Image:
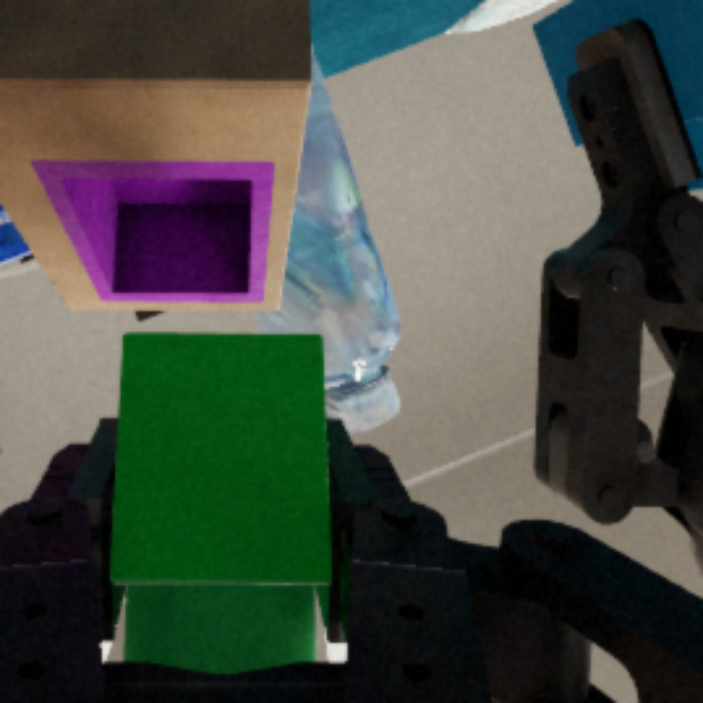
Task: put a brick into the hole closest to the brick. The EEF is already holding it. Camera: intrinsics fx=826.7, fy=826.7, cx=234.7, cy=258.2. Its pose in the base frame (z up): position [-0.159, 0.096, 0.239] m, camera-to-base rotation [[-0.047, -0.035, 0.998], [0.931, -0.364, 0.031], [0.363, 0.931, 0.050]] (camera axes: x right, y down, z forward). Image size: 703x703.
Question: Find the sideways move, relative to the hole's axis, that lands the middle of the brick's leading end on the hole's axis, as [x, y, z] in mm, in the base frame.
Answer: [18.0, -13.3, 2.6]
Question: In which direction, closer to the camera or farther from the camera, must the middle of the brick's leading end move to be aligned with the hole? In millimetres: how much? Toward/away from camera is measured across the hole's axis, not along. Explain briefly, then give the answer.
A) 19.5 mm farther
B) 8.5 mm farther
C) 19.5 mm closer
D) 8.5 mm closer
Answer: Leading end at x=222, y=378, hole at x=170, y=245
Gap along the axis ≈ 34.1 mm
Pushed straight in, it lands at x=224, y=211
Its miss has a component of 35.7 px closer to the camera
Scale that way ≈ 1.83 px/mm
Offset = 35.7 / 1.83 = 19.5 mm
So: A
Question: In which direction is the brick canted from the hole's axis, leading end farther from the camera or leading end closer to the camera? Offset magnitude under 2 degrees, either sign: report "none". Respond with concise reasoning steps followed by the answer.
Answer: If it were straight, the brick would be seen about 77° from end-on
It's seen about 77° from end-on
Its rear end leans 77 - 77 = 0°
So: none
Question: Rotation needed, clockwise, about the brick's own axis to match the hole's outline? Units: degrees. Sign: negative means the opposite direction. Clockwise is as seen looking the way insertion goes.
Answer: -2
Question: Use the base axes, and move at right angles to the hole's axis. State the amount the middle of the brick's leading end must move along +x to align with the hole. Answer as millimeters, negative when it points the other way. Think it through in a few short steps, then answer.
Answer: Move right ≈ -11.2 mm, along [0.00, 0.92, 0.39]
Move farther from the camera ≈ 19.5 mm, along [0.92, -0.15, 0.36]
x: -11.2 × 0.0 + 19.5 × 0.92 = 17.9 mm
So: +17.9
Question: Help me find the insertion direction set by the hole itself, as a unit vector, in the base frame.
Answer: [0.39, 0.36, -0.85]
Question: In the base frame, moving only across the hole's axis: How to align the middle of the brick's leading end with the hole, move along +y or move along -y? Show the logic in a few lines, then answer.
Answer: Move right ≈ -11.2 mm, along [0.00, 0.92, 0.39]
Move farther from the camera ≈ 19.5 mm, along [0.92, -0.15, 0.36]
y: -11.2 × 0.92 + 19.5 × -0.15 = -13.2 mm
So: -y
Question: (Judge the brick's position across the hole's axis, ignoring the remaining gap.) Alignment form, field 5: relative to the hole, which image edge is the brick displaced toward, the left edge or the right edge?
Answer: Right edge
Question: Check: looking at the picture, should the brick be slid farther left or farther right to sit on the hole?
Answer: Farther left
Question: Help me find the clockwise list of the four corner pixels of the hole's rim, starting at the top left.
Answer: x=59, y=178, x=252, y=179, x=249, y=293, x=112, y=293
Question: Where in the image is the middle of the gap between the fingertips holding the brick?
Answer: x=220, y=482
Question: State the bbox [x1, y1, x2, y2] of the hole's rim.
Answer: [59, 178, 252, 293]
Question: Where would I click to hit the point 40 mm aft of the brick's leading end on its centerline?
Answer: x=220, y=609
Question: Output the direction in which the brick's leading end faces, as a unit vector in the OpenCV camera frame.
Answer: [0.00, -0.93, 0.36]
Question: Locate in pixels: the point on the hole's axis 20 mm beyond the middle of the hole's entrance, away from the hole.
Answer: x=167, y=332
